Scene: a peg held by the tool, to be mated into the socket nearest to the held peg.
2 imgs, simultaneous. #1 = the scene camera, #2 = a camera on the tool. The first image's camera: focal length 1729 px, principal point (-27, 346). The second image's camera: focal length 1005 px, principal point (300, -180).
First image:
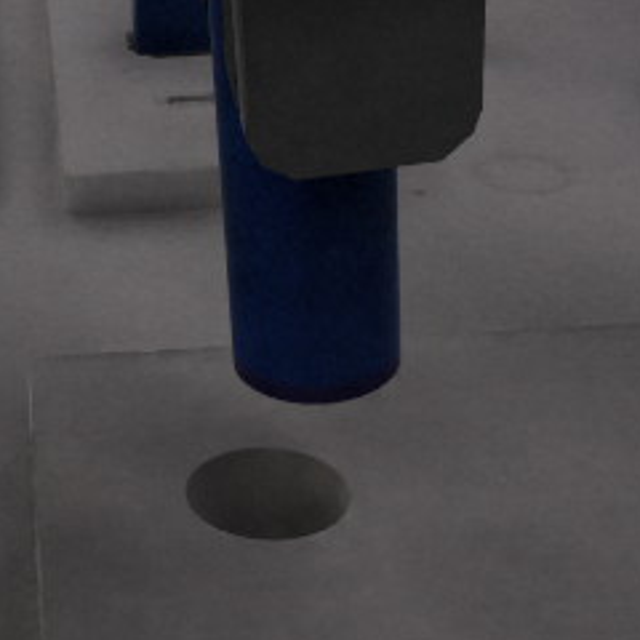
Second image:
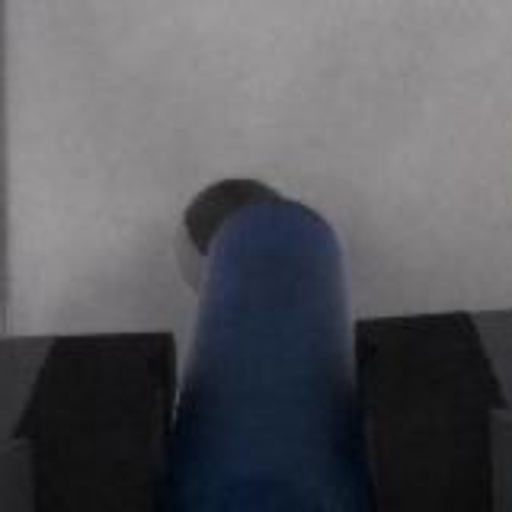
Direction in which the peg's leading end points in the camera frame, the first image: [0.14, 0.86, 0.50]
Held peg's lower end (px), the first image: (316, 363)
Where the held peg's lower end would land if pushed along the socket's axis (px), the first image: (310, 521)
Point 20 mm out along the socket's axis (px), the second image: (226, 302)
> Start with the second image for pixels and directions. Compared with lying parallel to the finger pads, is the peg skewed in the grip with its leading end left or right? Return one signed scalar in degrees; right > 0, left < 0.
1
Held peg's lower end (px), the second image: (275, 264)
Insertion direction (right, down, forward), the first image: [0.07, 0.87, 0.50]
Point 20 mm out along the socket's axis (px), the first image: (271, 325)
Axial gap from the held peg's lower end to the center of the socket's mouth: 18.8 mm
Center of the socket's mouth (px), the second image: (237, 243)
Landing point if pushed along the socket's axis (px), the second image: (279, 214)
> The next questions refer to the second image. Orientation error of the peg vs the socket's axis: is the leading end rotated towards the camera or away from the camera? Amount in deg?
Towards, 4°
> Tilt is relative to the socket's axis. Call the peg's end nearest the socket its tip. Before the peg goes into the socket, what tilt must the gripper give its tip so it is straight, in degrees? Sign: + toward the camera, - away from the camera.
-4°
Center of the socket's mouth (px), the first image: (267, 491)
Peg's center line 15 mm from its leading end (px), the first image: (310, 225)
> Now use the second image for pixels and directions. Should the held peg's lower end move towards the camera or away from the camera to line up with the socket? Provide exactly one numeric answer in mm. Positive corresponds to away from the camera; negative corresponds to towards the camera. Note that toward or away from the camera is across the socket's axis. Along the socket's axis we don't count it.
4.5
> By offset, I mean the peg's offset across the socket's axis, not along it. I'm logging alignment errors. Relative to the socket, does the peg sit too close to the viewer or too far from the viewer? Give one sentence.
It sits too close to the viewer.
